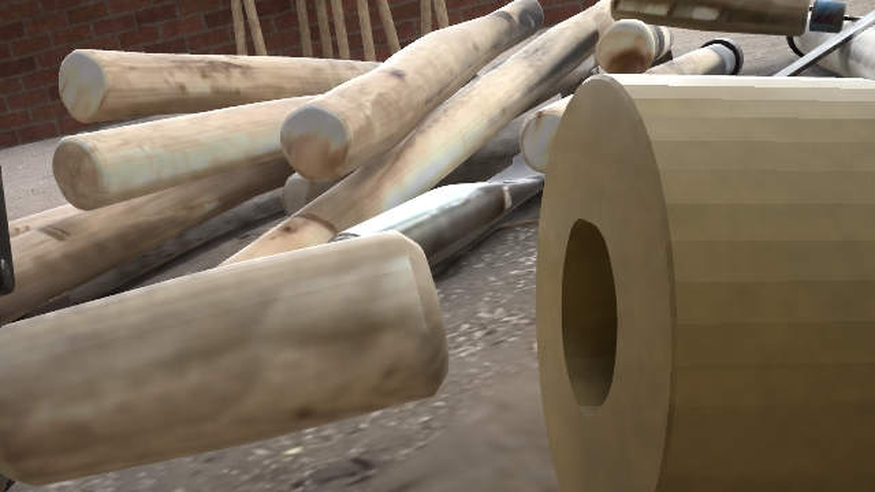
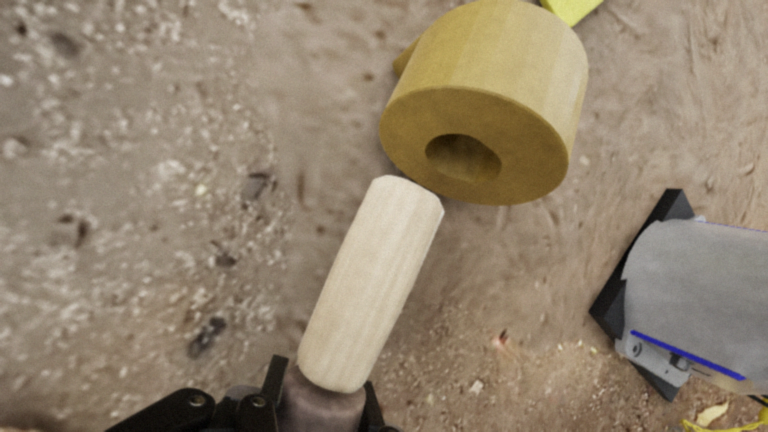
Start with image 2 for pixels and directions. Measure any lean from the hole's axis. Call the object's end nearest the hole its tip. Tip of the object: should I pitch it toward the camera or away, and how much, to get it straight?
Away, 14°
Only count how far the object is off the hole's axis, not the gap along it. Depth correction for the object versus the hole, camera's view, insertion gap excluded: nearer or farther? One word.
farther
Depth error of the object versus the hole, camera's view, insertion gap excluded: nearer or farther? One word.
nearer
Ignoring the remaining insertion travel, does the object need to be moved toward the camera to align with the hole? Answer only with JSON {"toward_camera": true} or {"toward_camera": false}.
{"toward_camera": false}
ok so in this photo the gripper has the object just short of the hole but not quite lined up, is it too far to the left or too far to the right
too far to the left
